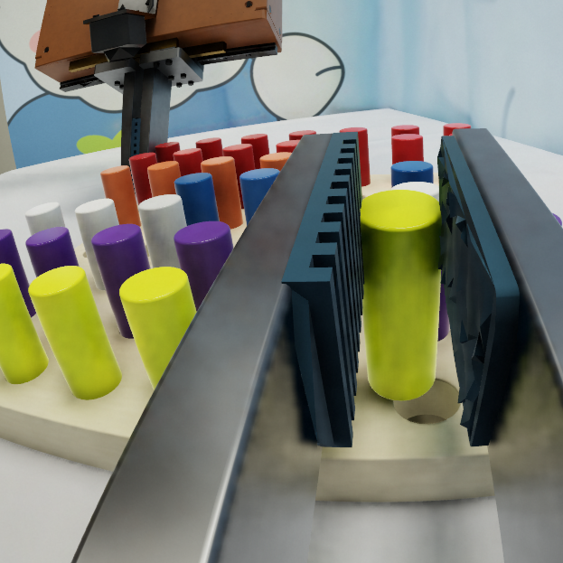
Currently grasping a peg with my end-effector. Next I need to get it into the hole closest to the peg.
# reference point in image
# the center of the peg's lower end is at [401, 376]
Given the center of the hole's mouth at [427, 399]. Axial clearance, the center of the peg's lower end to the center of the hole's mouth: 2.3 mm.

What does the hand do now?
Tilt the peg's rear end 7 deg away from the viewer, pivoting on its leading end. Move the peg 5 mm to the right and 5 mm toward the viewer. Then push it straight in.
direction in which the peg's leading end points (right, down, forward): [0.06, 0.88, 0.46]
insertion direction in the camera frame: [0.06, 0.94, 0.34]
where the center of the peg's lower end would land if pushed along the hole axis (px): [401, 383]
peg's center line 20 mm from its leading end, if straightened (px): [399, 296]
